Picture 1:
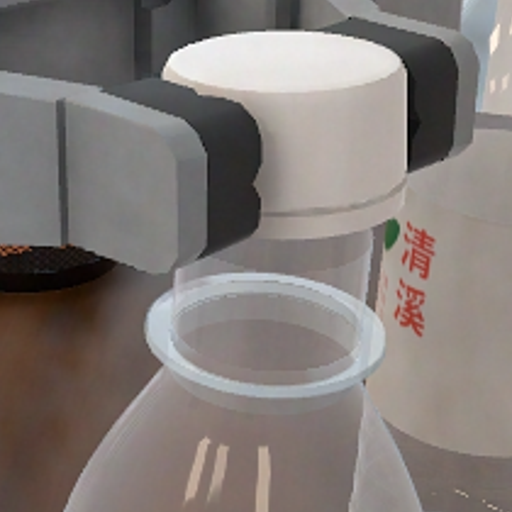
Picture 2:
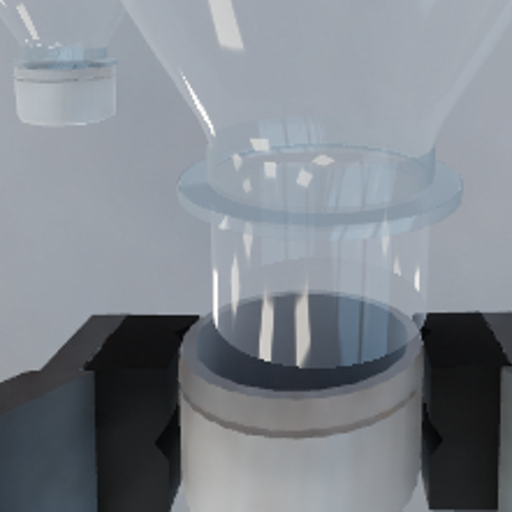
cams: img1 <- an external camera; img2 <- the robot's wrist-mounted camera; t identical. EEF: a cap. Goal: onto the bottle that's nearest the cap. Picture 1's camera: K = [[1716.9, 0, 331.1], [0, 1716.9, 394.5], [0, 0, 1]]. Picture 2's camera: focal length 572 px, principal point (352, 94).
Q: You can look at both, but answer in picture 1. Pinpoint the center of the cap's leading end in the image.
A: (285, 197)
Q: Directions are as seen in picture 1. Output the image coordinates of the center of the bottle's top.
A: (266, 323)
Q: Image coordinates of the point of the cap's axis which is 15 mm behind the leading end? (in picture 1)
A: (284, 84)
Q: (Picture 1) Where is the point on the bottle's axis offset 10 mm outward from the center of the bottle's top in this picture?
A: (272, 257)
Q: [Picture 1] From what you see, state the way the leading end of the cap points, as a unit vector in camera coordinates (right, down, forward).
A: [-0.01, 0.90, 0.43]
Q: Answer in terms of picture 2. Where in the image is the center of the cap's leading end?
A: (303, 333)
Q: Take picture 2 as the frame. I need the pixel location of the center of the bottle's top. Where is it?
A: (322, 190)
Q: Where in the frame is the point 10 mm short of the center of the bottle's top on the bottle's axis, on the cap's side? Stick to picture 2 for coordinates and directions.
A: (321, 268)
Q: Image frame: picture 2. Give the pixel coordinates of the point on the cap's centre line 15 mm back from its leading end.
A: (302, 446)
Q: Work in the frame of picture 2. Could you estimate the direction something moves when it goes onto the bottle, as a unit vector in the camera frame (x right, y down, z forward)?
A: [0.02, -0.99, -0.15]
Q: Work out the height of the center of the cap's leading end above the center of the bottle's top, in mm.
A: 20.5 mm
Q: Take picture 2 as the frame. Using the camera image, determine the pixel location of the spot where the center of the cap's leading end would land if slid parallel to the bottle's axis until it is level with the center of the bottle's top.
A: (304, 182)
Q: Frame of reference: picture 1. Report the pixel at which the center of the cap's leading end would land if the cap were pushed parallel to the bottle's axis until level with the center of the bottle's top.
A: (272, 336)
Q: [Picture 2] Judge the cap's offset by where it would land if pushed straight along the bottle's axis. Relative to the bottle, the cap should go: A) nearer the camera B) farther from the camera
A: A
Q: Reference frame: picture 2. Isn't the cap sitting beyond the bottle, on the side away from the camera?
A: Yes
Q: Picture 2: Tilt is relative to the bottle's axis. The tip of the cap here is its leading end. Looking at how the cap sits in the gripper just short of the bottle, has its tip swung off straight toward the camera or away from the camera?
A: Its tip has swung 7° away from the camera.
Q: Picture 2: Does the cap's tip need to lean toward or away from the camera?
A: It needs to lean toward the camera.
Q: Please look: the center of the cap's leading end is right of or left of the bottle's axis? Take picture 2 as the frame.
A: left
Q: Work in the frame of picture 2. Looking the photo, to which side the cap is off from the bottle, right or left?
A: Left
